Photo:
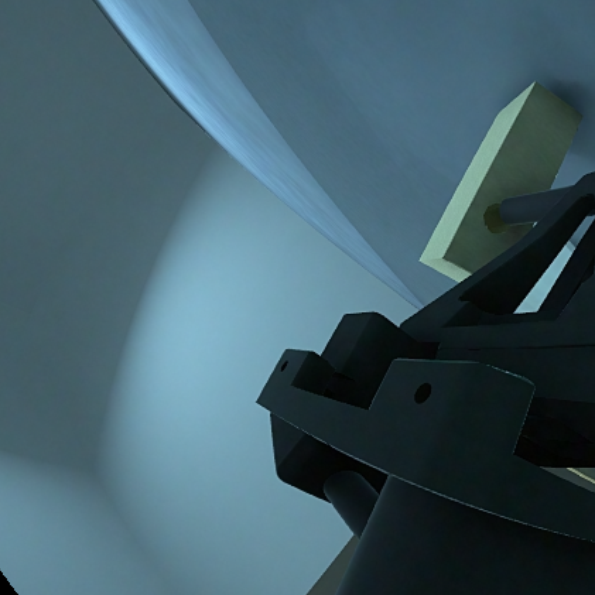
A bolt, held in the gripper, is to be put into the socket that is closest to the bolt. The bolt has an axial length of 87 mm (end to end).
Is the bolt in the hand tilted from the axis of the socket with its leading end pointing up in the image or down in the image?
up
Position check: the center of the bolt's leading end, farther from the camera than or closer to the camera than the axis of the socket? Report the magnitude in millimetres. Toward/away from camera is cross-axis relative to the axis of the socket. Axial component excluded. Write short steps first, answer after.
Leading end at (509,211), socket at (498,218)
Gap along the axis ≈ 8.0 mm
Pushed straight in, it lands at (501,214)
Its miss has a component of 4.9 px farther from the camera
Scale that way ≈ 2.23 px/mm
Offset = 4.9 / 2.23 = 2.2 mm
Final answer: farther, 2.2 mm
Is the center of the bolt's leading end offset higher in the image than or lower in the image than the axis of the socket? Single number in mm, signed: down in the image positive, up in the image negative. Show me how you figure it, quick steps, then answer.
Leading end at (509,211), socket at (498,218)
Gap along the axis ≈ 8.0 mm
Pushed straight in, it lands at (501,214)
Its miss has a component of 3.5 px up in the image
Scale that way ≈ 2.43 px/mm
Offset = 3.5 / 2.43 = 1.4 mm
Final answer: -1.4
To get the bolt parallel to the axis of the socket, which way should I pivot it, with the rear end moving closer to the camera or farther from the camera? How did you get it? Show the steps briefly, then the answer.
If it were straight, the bolt would be seen about 25° from end-on
It's seen about 43° from end-on
Its rear end leans 43 - 25 = 18° farther from the camera, so its leading end points closer to the camera
Final answer: closer
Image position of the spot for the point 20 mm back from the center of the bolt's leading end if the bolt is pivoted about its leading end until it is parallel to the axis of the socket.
(532,204)
